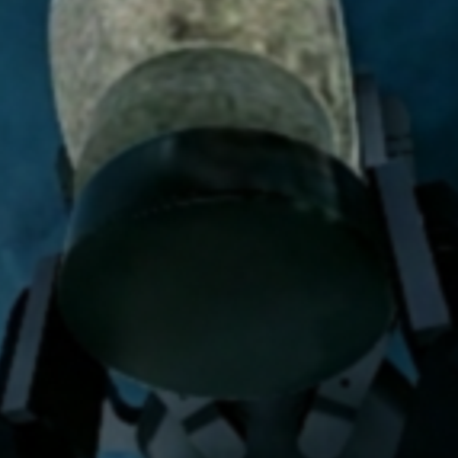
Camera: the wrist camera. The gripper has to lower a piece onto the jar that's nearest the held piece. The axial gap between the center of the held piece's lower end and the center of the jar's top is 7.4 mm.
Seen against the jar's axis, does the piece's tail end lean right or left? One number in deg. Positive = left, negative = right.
-1
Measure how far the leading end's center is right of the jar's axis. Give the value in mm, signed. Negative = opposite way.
4
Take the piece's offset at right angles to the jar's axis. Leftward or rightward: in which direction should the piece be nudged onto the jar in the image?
Leftward
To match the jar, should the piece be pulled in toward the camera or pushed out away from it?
Pulled in
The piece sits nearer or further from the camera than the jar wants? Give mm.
Further, 3 mm.
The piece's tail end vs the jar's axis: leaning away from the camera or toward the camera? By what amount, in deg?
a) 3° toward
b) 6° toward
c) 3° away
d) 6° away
d
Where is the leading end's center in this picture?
[223, 240]
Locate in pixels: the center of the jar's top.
[205, 204]
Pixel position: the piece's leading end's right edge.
[379, 245]
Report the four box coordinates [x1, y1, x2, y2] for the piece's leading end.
[71, 120, 381, 330]
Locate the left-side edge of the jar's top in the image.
[71, 199]
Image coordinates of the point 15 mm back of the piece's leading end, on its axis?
[223, 302]
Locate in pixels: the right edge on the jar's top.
[343, 210]
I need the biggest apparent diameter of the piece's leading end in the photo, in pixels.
310 px
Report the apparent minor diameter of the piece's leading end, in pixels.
210 px
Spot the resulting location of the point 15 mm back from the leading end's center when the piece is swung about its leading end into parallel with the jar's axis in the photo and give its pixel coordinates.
[222, 295]
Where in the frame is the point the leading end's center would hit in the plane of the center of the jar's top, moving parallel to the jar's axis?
[223, 216]
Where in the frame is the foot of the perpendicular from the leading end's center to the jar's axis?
[204, 228]
